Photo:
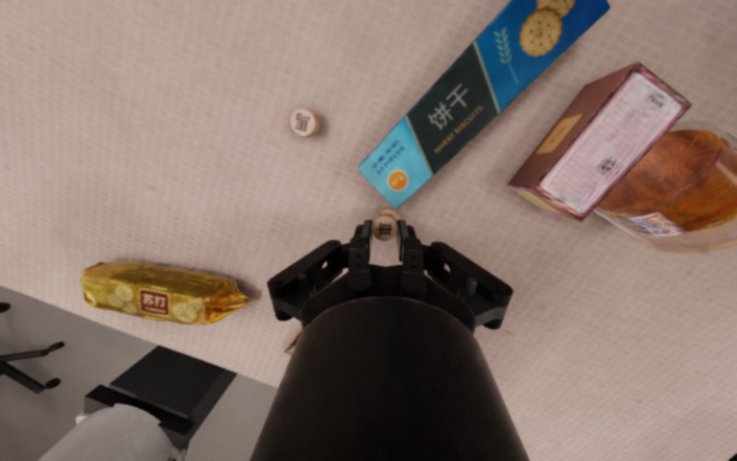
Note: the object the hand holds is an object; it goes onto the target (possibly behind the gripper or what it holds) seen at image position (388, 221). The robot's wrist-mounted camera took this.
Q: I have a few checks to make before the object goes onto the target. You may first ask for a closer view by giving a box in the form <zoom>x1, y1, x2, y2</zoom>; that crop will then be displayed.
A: <zoom>320, 190, 420, 290</zoom>
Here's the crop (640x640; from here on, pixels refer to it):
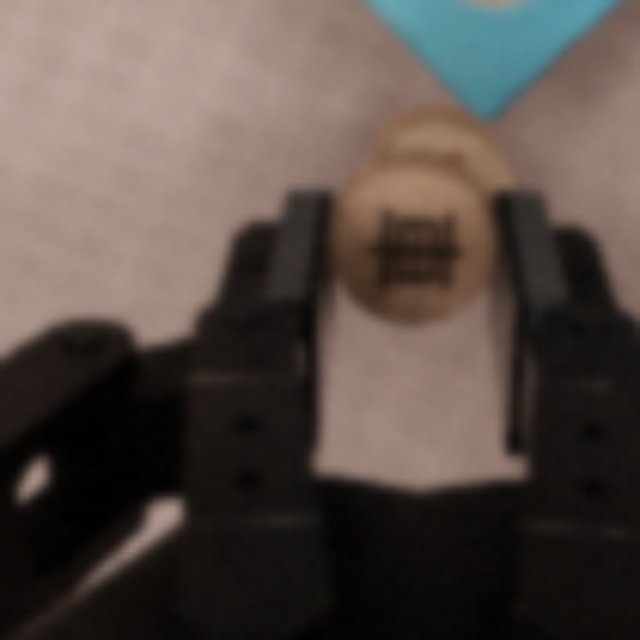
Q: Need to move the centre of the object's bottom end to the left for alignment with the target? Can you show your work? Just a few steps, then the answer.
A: Leading end at [412, 225], target at [436, 200]
Gap along the axis ≈ 16.6 mm
Pushed straight on, it lands at [413, 198]
Its miss has a component of 23.4 px to the left
Scale that way ≈ 6.18 px/mm
Offset = 23.4 / 6.18 = 3.8 mm
Answer: no
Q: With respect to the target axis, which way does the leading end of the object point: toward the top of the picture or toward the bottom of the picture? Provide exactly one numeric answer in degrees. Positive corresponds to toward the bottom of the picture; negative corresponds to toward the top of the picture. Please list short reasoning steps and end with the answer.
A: Leading end at [412, 225]
10 mm back along its center line: [413, 249]
If it were straight, that would be at [412, 243]
The difference has a component of 6.4 px toward the bottom of the picture
At about 6.73 px/mm, that's 6.4 / 6.73 = 1.0 mm
Its back end leans asin(1.0 / 10) = 6° that way, so its leading end points toward the top of the picture
Answer: -6
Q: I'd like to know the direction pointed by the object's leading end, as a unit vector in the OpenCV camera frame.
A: [0.06, -0.37, 0.93]
